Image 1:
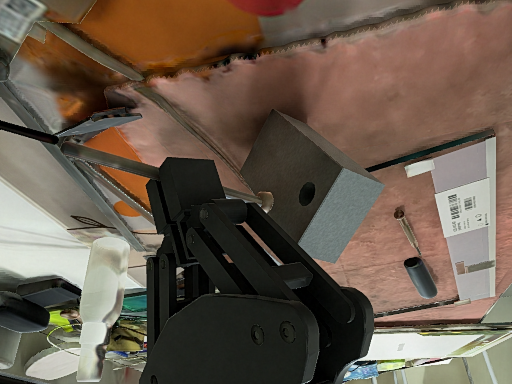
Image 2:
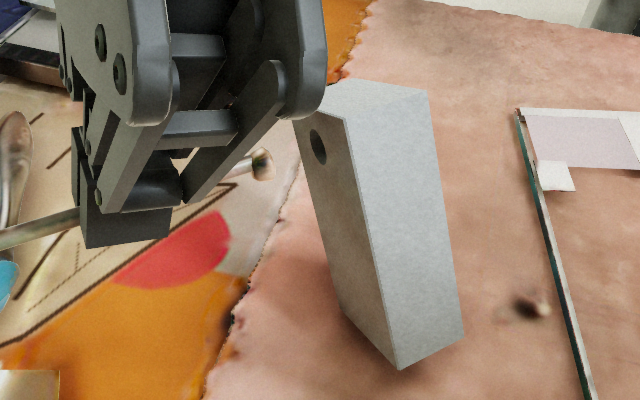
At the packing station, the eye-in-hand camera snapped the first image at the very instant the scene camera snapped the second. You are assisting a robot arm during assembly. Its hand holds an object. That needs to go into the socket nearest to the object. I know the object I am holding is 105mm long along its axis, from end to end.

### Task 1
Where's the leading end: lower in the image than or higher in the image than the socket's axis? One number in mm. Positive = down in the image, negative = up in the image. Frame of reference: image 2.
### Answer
-0.5

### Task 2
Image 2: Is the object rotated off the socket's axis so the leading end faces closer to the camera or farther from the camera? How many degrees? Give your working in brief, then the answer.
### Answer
Leading end at [270, 162]
50 mm back along its center line: [68, 225]
If it were straight, that would be at [72, 232]
The difference has a component of 0.8 px closer to the camera
At about 0.62 px/mm, that's 0.8 / 0.62 = 1.3 mm
Its back end leans asin(1.3 / 50) = 1° that way, so its leading end points farther from the camera
Final answer: 1° farther

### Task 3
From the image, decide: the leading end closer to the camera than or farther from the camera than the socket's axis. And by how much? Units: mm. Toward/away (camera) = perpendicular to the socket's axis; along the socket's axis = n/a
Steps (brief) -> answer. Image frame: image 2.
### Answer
Image 2: leading end at [270, 162], socket at [317, 147]
Image 1: leading end at [268, 203], socket at [306, 193]
Let g be the gap along the axis, d the offset away from image 2's camera, and s the offset downward in image 2
s ≈ -0.5 mm
In image 2 it looks 12.8 mm out along the axis: 0.95 g + 0.32 d = 12.8
In image 1 it looks 8.9 mm across the axis (down is positive): -1.0 d = 8.9
Solving: g = 16.5 mm, d = -8.9 mm
Final answer: 8.9 mm closer

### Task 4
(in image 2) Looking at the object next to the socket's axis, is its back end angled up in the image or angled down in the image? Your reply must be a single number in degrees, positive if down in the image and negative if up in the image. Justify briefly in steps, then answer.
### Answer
Leading end at [270, 162]
50 mm back along its center line: [68, 225]
If it were straight, that would be at [72, 232]
The difference has a component of 7.2 px up in the image
At about 4.37 px/mm, that's 7.2 / 4.37 = 1.6 mm
Its back end leans asin(1.6 / 50) = 2° that way, so its leading end points down in the image
Final answer: -2

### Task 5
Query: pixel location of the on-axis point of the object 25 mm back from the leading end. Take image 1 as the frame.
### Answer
[213, 188]

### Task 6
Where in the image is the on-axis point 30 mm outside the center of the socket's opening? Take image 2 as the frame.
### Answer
[217, 182]

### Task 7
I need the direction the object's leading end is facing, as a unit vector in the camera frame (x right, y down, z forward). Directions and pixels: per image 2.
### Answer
[0.90, -0.31, 0.32]

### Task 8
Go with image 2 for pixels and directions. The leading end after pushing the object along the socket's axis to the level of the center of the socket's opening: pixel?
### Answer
[327, 142]

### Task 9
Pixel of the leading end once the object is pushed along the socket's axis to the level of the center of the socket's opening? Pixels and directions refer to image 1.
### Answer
[300, 214]

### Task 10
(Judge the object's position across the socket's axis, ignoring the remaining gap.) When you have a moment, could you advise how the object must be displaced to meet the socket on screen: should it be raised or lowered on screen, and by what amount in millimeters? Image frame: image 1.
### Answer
Raised, 8.9 mm
